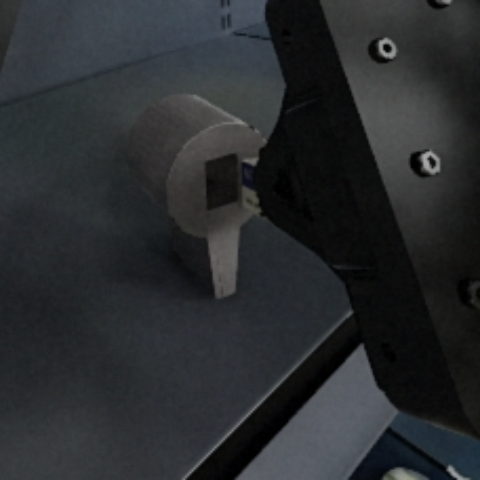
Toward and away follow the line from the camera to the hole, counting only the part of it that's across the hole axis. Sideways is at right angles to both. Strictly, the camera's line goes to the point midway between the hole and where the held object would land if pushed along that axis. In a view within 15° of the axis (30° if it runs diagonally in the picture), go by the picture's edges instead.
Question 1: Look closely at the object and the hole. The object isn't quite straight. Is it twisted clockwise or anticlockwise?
clockwise

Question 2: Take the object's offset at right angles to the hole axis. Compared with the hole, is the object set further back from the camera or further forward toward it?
Further back

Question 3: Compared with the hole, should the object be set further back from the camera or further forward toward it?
Further forward

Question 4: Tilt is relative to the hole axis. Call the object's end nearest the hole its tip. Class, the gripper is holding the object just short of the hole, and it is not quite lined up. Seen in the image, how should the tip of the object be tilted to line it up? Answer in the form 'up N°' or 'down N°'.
up 6°

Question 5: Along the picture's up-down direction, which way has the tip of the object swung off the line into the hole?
Downward

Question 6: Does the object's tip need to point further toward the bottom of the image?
No

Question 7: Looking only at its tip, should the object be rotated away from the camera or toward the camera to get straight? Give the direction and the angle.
Toward the camera, 7°

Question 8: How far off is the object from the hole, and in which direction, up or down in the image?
6.8 mm up
